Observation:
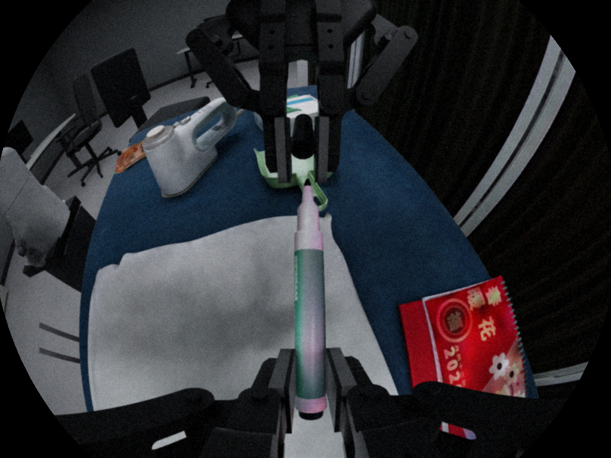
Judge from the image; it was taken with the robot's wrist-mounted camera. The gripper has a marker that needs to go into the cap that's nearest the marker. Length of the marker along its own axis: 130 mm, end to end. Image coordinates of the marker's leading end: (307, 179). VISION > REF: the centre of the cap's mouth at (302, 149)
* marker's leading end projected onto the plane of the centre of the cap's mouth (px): (307, 157)
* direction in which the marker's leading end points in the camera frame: [-0.01, -0.93, 0.35]
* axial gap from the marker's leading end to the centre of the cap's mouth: 22.4 mm
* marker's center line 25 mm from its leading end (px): (308, 218)
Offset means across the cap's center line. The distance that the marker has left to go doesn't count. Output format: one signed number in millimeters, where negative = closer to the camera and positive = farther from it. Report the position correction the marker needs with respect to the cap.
-5.7
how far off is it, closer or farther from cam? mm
farther, 5.7 mm
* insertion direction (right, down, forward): [0.00, -0.82, 0.58]
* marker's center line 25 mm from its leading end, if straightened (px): (307, 211)
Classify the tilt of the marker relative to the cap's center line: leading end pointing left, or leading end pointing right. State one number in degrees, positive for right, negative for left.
-1
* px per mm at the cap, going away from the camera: 1.3
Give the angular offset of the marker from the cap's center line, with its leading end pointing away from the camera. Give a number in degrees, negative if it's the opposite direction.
-14
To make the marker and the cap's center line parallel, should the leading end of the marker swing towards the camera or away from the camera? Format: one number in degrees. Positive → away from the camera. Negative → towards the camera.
14
